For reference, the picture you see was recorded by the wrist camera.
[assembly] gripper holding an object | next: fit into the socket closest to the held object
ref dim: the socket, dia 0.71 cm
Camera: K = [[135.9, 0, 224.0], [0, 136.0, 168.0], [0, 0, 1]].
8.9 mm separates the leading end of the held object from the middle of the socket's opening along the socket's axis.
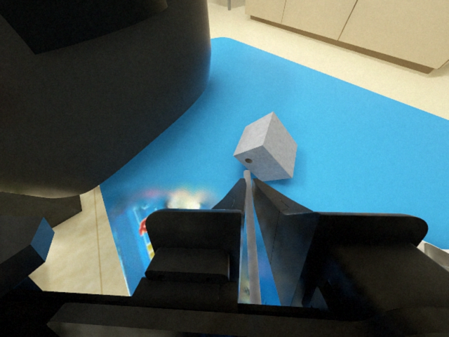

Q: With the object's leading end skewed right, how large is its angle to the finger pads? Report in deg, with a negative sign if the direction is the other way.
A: 0
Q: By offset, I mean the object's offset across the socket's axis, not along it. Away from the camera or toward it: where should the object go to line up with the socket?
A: Toward it
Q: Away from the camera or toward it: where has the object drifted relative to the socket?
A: Away from it
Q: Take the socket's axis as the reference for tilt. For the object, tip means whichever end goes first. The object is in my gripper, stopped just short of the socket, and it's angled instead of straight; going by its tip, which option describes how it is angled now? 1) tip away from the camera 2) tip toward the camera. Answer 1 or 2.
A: 1
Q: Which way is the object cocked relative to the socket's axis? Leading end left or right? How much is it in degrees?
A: 19° left
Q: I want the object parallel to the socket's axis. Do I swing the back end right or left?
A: left
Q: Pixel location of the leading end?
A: (246, 171)
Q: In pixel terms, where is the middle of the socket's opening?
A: (248, 160)
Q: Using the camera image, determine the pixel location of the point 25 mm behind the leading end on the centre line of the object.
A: (248, 197)
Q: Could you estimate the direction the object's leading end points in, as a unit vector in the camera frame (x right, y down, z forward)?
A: [0.03, -0.82, 0.57]
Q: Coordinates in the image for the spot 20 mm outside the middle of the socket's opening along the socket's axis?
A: (242, 179)
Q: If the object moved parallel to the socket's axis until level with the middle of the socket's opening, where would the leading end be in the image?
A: (249, 163)
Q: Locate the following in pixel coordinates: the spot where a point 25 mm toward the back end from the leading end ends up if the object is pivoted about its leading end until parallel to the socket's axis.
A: (238, 196)
